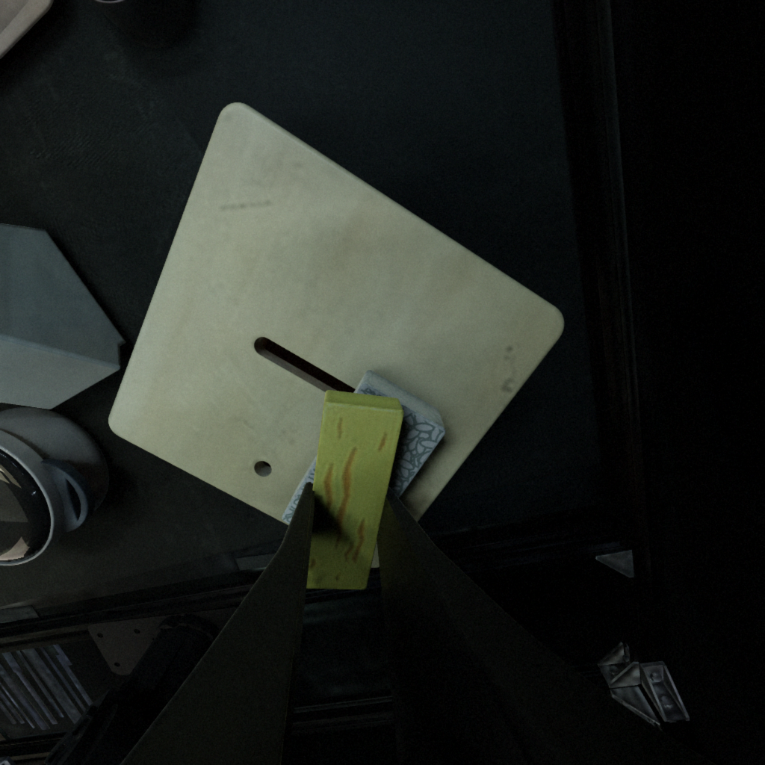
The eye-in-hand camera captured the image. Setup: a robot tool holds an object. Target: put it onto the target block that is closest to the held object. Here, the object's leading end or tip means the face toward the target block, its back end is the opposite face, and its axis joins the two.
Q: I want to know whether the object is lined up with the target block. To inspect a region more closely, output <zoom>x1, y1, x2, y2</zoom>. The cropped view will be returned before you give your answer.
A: <zoom>180, 280, 540, 640</zoom>
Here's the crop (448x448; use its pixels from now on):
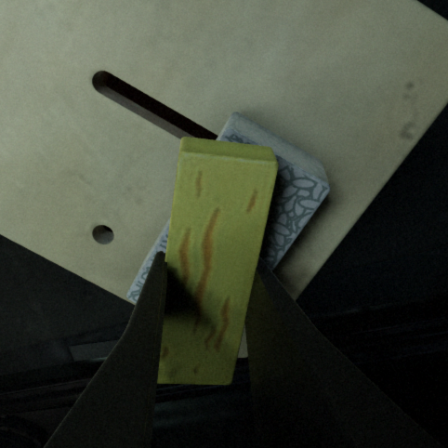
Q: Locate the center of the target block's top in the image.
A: [222, 248]
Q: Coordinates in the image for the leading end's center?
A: [208, 258]
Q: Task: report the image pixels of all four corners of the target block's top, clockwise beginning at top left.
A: [227, 130], [330, 189], [217, 347], [125, 300]
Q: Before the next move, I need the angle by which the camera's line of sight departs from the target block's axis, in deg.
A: 33 degrees
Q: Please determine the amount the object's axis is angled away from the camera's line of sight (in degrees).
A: 37 degrees
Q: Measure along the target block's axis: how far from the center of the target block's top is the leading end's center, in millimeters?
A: 6.8 mm
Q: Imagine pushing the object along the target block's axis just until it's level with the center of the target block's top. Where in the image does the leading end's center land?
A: [211, 245]
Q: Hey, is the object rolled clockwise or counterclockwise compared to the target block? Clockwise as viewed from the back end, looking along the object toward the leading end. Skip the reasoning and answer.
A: counterclockwise
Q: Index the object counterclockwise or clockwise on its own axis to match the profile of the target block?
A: clockwise
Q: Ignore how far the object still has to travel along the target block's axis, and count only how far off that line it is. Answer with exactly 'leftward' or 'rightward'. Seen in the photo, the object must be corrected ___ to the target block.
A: rightward
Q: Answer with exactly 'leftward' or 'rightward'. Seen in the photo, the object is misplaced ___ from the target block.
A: leftward
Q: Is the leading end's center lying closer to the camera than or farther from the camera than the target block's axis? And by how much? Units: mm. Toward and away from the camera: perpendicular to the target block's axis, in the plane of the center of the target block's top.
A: closer, 0.2 mm
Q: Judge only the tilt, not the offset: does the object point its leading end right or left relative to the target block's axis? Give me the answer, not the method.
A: left
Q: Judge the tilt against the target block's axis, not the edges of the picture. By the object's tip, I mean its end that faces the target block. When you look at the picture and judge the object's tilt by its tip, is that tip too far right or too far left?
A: The tip is too far left.
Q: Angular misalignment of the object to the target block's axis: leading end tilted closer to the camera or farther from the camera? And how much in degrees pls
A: closer, 1 degree
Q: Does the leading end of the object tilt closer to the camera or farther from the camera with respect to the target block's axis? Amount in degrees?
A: closer, 1 degree
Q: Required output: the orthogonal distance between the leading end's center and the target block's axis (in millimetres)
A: 3.5 mm
